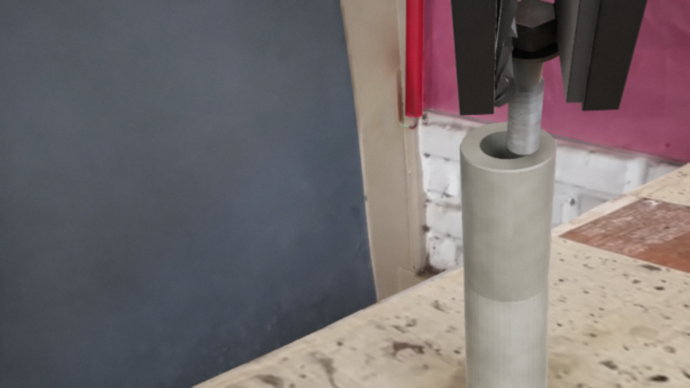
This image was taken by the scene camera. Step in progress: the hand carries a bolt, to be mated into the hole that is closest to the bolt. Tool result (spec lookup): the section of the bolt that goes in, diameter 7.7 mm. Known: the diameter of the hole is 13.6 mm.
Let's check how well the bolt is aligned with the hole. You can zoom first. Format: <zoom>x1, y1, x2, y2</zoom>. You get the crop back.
<zoom>440, 0, 630, 190</zoom>
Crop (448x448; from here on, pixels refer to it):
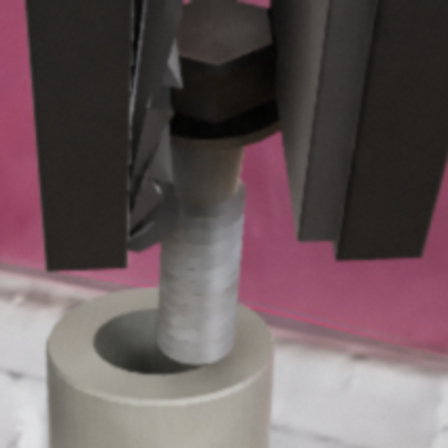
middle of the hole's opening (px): (158, 340)
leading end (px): (195, 338)
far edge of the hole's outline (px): (160, 308)
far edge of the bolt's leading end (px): (195, 312)
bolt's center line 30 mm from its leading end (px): (209, 97)
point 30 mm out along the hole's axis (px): (162, 71)
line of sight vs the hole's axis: 59°
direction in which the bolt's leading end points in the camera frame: [0.14, 0.67, 0.73]
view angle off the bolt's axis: 46°
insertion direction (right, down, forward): [0.12, 0.82, 0.56]
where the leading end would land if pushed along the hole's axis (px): (195, 354)
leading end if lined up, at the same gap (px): (159, 324)
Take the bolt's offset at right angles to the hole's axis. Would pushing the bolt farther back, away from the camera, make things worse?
No
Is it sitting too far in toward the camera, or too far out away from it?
Too far in toward the camera
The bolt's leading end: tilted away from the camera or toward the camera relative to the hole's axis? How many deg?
away, 13°
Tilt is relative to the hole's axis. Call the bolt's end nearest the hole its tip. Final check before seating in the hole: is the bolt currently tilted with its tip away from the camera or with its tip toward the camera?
It is tilted with its tip 13° away from the camera.
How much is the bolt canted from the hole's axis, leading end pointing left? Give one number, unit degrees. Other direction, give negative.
1
